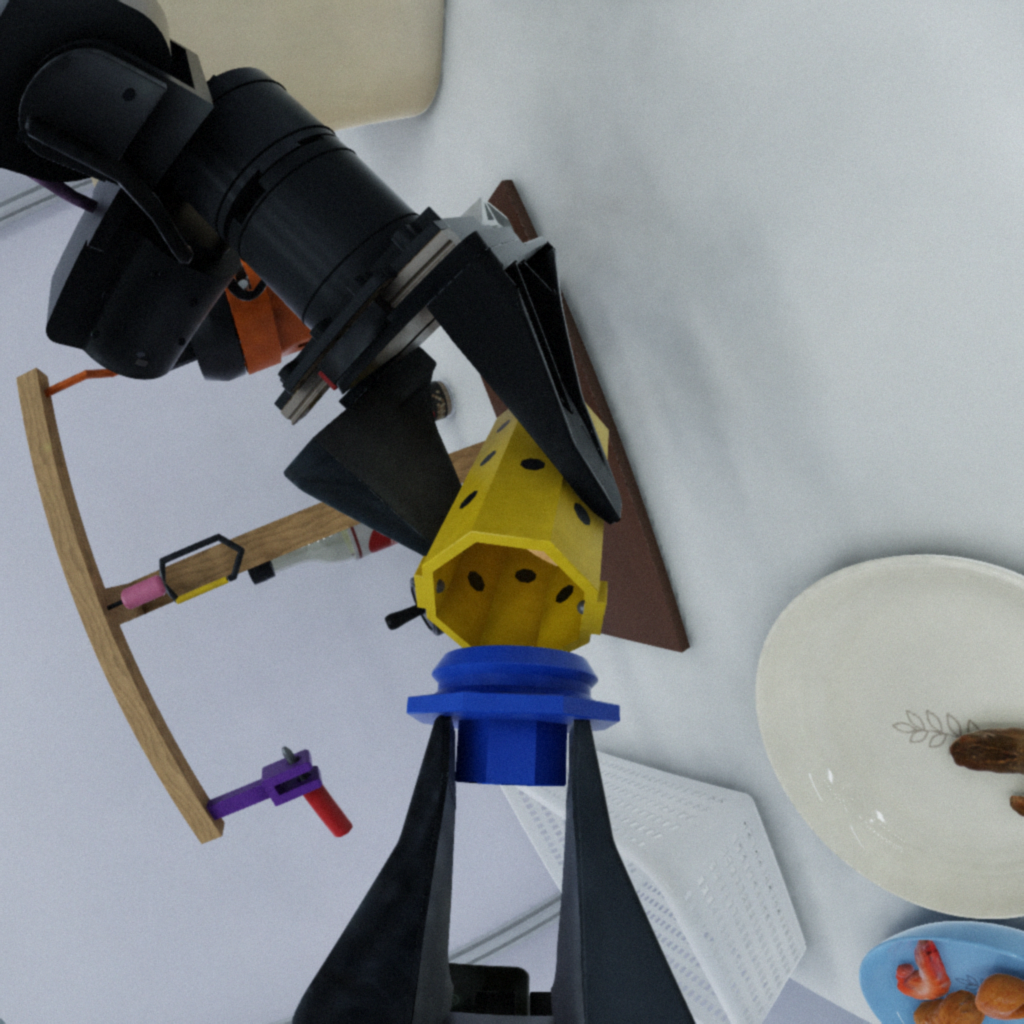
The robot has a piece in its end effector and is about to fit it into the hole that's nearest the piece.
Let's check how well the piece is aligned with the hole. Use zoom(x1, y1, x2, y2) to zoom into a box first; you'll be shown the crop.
zoom(360, 480, 740, 860)
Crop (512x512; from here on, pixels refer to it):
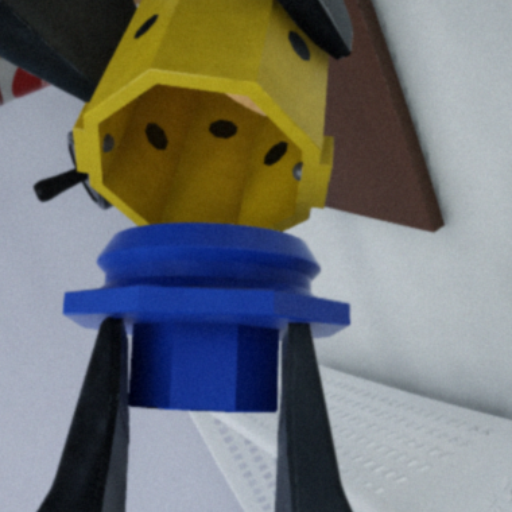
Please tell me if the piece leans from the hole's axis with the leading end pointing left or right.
Left
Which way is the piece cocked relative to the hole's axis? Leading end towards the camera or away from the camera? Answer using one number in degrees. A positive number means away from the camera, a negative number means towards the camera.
-27
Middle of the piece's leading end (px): (209, 246)
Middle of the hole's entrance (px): (198, 171)
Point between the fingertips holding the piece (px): (207, 349)
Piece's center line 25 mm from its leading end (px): (203, 387)
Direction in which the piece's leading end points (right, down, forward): [0.04, -0.88, 0.48]
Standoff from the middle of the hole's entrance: 18.7 mm
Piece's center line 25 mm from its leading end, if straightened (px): (181, 365)
